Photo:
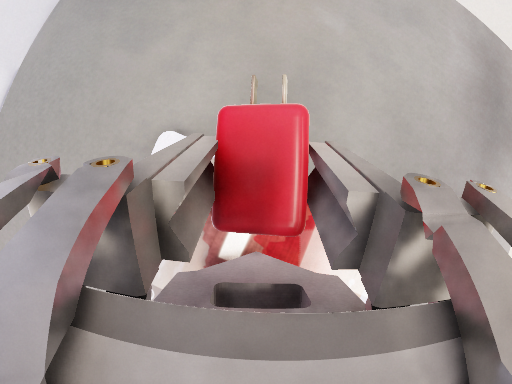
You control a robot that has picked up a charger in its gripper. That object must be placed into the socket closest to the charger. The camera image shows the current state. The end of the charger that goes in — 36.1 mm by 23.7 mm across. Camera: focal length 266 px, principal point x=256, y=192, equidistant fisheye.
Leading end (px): x=259, y=231
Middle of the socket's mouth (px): x=259, y=294
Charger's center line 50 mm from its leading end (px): x=264, y=107
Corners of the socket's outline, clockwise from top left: x=216, y=281, x=301, y=283, x=314, y=307, x=206, y=306
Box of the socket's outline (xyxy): [206, 281, 314, 307]
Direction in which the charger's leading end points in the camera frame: [-0.04, 1.00, 0.02]
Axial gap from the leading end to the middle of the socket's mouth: 25.4 mm
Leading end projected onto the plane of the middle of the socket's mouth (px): x=258, y=291
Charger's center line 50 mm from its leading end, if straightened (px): x=263, y=107
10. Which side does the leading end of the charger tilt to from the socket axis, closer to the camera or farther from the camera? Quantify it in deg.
Farther, 0.2°
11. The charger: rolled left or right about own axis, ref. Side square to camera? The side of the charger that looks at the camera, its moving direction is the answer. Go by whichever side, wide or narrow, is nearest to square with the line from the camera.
Left
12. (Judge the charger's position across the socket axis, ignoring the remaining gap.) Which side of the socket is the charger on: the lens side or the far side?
the far side
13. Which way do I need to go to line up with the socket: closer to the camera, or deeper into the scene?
Closer to the camera.
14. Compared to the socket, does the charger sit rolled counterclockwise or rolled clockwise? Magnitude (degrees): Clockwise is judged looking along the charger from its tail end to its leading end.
Clockwise, 13.2°
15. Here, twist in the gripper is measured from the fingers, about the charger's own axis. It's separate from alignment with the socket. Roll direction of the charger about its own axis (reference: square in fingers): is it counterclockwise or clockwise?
Clockwise
